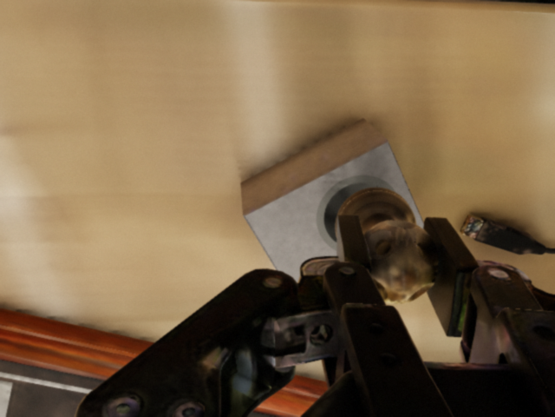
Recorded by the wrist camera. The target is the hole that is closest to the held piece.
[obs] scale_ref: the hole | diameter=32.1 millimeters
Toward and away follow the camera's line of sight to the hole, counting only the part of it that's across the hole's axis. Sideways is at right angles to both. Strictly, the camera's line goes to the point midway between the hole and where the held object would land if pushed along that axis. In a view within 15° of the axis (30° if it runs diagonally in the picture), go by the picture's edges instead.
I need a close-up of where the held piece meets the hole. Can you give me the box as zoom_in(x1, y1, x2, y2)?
zoom_in(190, 60, 510, 380)
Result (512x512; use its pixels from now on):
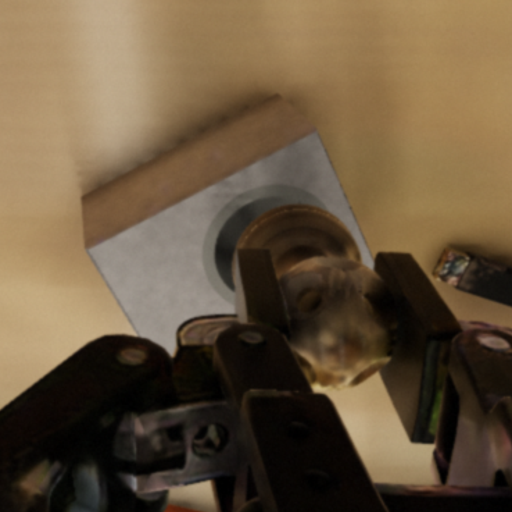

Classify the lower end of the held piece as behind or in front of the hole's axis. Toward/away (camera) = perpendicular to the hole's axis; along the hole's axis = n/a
in front

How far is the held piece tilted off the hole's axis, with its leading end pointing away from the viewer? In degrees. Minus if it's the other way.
13

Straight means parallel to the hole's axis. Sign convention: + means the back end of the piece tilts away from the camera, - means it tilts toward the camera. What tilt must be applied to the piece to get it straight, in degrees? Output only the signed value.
+13

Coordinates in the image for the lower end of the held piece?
x=295, y=266

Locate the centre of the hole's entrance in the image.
x=270, y=250

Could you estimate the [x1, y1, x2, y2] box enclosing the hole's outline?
[214, 196, 326, 301]

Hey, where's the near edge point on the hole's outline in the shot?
x=243, y=206

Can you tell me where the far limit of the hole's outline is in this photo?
x=296, y=292

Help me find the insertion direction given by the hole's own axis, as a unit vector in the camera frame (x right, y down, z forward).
[-0.09, -0.39, 0.92]

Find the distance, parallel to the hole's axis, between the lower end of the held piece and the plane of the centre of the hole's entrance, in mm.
25 mm

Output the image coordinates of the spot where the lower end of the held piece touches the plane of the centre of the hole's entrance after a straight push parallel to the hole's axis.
x=270, y=227
